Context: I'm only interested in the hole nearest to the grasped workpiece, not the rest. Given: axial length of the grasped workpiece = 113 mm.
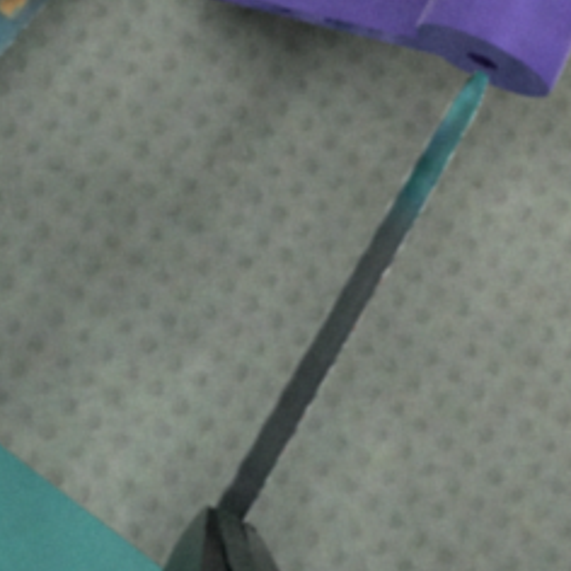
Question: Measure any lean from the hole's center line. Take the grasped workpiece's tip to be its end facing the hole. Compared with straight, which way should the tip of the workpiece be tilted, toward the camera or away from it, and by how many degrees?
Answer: Toward the camera, 5°
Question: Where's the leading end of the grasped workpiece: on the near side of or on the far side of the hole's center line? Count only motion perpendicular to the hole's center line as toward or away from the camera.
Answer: Near side
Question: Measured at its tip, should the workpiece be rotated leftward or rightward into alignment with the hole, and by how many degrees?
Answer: Leftward, 3°
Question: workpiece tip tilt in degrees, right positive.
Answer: 3
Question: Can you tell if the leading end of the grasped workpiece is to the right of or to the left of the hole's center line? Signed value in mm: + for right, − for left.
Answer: 0.7
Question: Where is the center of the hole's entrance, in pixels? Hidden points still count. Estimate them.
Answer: (482, 61)
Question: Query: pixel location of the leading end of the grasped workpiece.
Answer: (482, 74)
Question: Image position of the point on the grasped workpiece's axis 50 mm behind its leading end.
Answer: (278, 428)
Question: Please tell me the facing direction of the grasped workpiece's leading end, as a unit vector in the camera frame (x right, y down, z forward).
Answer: [0.50, -0.80, 0.33]
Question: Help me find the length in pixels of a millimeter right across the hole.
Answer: 7.7
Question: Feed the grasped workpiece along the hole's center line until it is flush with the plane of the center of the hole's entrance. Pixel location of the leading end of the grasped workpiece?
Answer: (490, 57)
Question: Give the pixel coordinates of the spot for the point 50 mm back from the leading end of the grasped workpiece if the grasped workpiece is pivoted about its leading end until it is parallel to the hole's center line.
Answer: (298, 440)
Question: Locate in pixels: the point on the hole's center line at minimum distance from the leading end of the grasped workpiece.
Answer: (473, 78)
